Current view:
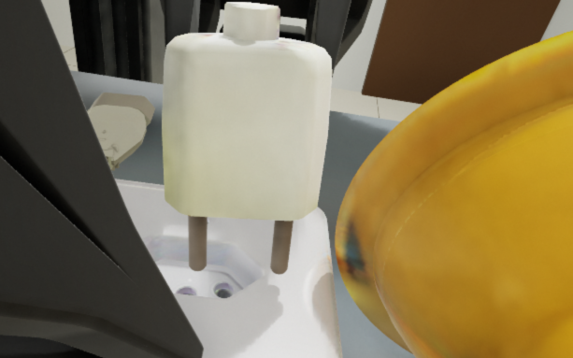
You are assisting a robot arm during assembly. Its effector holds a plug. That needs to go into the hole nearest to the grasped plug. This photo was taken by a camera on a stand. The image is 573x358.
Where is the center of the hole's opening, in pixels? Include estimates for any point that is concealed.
[189, 263]

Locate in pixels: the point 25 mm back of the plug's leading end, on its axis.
[243, 178]

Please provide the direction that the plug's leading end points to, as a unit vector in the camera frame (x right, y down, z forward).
[-0.08, 0.89, 0.46]

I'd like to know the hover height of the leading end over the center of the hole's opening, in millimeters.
4

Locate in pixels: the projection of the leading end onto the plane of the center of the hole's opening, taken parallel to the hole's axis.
[236, 281]

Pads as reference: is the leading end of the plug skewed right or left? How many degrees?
1 deg right

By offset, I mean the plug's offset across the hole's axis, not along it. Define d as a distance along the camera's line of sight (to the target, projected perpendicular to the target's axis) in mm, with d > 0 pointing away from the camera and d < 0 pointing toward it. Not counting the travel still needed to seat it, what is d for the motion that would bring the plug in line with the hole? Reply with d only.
5

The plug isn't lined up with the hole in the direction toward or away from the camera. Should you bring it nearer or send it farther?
Farther

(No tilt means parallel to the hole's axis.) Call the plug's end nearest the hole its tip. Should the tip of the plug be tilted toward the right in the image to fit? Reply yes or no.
no

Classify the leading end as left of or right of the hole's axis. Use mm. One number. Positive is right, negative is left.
+12

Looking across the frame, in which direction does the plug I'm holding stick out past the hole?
To the right.

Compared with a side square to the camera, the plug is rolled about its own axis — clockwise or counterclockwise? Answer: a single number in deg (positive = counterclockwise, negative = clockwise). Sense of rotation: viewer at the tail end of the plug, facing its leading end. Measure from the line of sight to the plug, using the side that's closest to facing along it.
0

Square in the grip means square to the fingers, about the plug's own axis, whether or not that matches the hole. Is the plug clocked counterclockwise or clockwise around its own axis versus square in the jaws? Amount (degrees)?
3 deg counterclockwise

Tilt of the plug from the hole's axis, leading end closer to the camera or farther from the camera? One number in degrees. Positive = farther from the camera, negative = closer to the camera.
-8

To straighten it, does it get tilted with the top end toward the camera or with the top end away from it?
Top toward
